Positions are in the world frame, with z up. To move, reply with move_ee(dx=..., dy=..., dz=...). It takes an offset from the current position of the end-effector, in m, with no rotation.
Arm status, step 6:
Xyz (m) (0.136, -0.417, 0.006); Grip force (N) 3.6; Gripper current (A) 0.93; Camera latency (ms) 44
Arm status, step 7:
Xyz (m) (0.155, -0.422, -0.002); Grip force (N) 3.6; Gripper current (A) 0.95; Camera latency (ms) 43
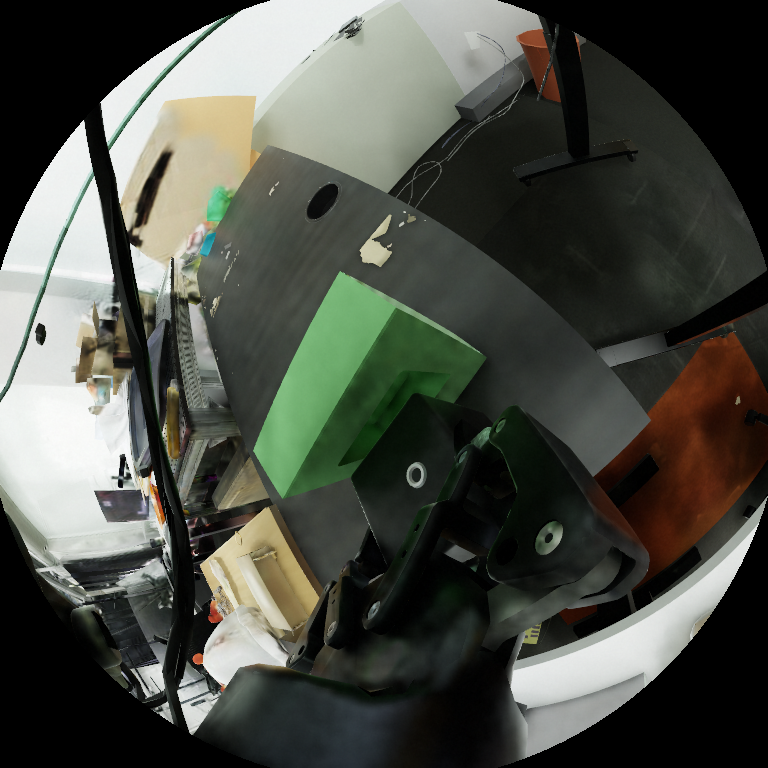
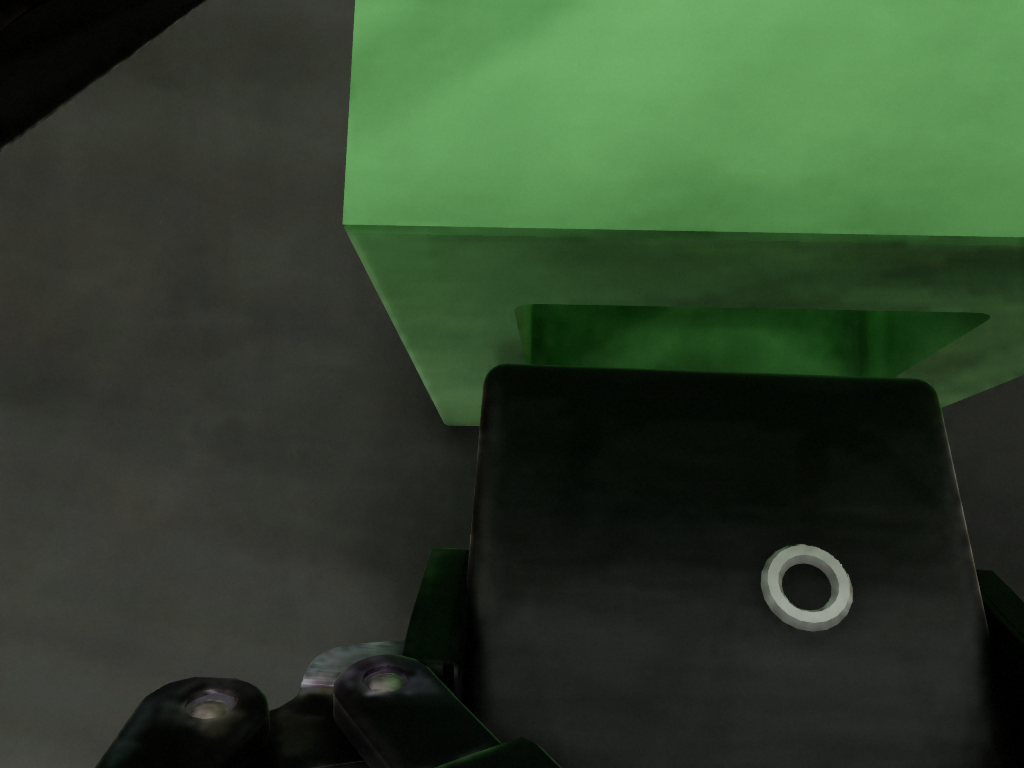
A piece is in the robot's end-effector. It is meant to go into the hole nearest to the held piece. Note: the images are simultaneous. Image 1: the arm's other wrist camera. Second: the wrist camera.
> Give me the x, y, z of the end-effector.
(0.155, -0.422, -0.002)
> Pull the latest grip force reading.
3.6 N
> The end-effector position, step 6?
(0.136, -0.417, 0.006)
